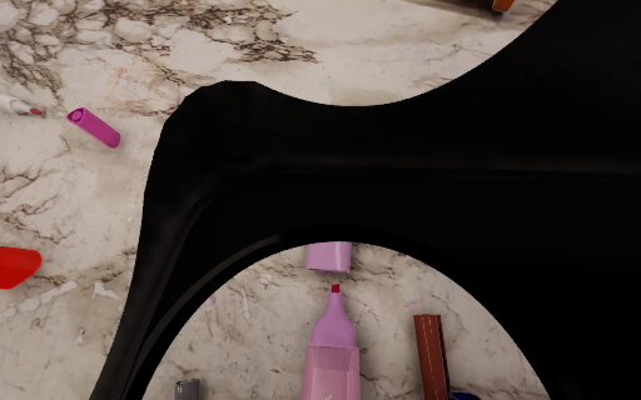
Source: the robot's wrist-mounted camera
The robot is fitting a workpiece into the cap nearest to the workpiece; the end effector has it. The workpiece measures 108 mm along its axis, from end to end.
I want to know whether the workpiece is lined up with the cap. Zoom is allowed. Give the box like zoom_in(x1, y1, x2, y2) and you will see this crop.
zoom_in(290, 240, 420, 370)
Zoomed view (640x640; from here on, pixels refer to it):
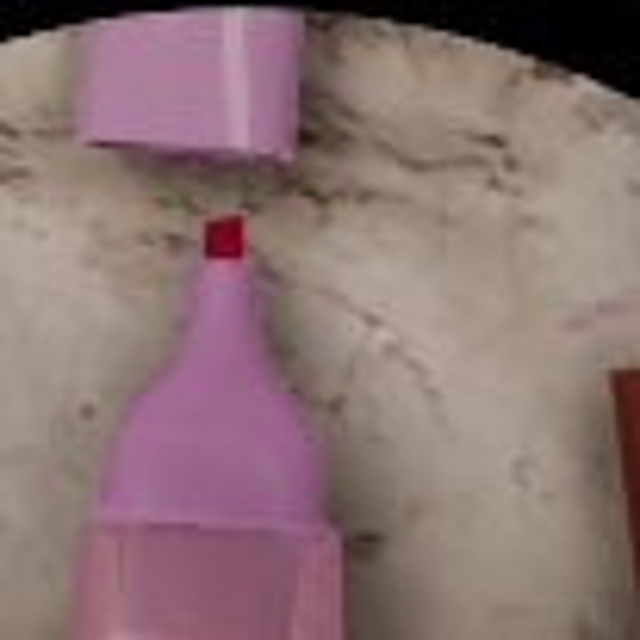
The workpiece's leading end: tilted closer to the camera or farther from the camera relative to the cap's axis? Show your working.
If it were straight, the workpiece would be seen about 90° from end-on
It's seen about 73° from end-on
Its rear end leans 90 - 73 = 17° closer to the camera, so its leading end points farther from the camera
Answer: Farther
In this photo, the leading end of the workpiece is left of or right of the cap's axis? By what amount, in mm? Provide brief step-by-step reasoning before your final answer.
Leading end at (225, 214), cap at (183, 150)
Gap along the axis ≈ 6.3 mm
Pushed straight in, it lands at (229, 155)
Its miss has a component of 45.9 px right
Scale that way ≈ 9.2 px/mm
Offset = 45.9 / 9.2 = 5.0 mm
Answer: Right, 5.0 mm
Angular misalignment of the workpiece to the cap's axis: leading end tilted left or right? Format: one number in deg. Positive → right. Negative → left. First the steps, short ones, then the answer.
Leading end at (225, 214)
30 mm back along its center line: (210, 520)
If it were straight, that would be at (206, 516)
The difference has a component of 3.3 px right
At about 10.11 px/mm, that's 3.3 / 10.11 = 0.3 mm
Its rear end leans asin(0.3 / 30) = 1° that way, so its leading end points left
Answer: -1
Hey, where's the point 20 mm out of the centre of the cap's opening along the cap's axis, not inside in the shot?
(169, 345)
